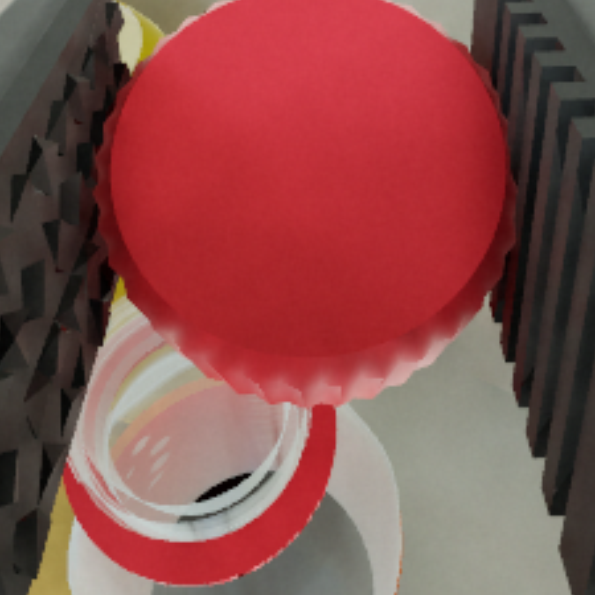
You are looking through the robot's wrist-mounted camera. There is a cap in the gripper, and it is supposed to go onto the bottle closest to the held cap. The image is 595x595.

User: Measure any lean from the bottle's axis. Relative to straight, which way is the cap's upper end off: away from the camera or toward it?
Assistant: Its upper end is off toward the camera.
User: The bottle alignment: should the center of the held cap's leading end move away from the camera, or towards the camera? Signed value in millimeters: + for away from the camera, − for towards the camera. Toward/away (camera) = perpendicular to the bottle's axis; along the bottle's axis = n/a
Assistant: -3.9
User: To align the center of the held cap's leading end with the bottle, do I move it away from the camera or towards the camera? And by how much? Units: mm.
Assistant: towards, 3.9 mm
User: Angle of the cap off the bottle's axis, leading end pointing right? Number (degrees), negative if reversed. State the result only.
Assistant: 3
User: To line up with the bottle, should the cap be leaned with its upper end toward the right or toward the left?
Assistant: Its upper end should be leaned toward the right.
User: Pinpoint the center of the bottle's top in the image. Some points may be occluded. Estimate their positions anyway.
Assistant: [184, 387]
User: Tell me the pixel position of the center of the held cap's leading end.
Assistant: [310, 222]
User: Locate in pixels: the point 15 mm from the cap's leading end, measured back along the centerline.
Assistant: [308, 159]
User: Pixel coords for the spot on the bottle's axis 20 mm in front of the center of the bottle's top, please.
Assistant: [155, 310]
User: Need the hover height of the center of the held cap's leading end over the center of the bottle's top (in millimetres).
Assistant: 22.8 mm
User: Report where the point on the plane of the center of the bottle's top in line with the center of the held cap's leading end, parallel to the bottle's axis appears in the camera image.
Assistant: [311, 323]
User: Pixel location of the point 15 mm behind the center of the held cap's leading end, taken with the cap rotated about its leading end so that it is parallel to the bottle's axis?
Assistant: [310, 122]
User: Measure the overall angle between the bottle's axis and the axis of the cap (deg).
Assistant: 11°
